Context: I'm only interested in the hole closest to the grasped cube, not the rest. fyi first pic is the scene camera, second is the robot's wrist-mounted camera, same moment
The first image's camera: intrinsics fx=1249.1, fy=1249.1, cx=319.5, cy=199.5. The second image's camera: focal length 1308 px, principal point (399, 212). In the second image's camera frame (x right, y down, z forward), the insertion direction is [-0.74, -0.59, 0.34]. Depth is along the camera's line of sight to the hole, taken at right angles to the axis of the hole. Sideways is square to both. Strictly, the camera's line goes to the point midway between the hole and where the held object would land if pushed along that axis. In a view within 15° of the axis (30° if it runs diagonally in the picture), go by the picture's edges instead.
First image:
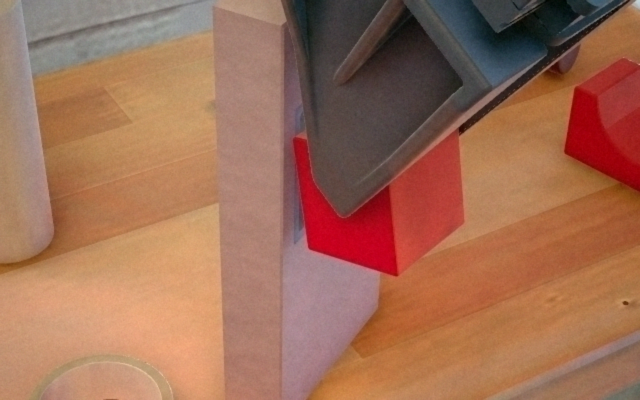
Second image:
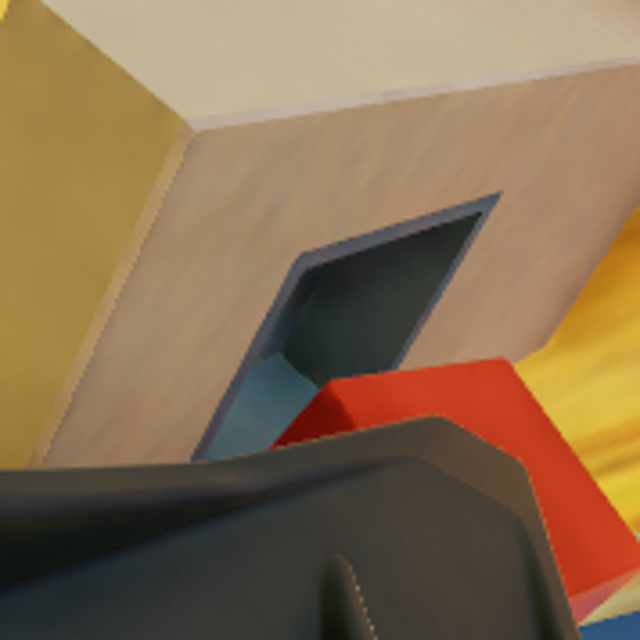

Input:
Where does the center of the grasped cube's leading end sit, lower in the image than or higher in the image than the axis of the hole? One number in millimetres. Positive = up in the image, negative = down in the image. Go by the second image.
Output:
-6.3

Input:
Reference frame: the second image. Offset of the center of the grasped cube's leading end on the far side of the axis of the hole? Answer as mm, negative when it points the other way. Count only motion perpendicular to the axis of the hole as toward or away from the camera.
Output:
5.9

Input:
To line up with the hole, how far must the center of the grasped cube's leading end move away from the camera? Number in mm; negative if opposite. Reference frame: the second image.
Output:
-5.9

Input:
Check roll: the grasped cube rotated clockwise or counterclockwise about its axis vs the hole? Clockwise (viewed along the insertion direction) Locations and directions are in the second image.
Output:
Clockwise

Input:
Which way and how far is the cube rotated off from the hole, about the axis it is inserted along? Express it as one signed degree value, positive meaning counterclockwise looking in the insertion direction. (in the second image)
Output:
-2°

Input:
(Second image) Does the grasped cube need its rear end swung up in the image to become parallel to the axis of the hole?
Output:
Yes

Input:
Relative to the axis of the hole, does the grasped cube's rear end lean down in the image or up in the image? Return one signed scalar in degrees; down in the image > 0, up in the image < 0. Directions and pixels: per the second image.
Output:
14

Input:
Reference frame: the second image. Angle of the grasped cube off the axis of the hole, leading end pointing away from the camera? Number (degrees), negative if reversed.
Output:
4

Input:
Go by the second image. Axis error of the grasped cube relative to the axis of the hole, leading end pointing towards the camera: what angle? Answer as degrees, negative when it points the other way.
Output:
-4
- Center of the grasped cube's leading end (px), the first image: (335, 170)
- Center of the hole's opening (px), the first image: (331, 142)
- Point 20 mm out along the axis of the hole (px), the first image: (402, 165)
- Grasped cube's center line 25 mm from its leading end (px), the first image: (418, 192)
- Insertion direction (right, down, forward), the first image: [-0.87, -0.31, 0.38]
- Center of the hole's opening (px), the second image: (335, 358)
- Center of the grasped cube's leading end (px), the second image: (347, 446)
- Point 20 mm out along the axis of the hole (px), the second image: (475, 480)
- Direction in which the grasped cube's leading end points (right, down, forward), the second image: [-0.54, -0.73, 0.42]
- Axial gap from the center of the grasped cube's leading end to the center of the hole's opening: 5.8 mm
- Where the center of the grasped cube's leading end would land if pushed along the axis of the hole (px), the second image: (309, 413)
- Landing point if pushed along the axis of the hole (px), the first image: (315, 163)
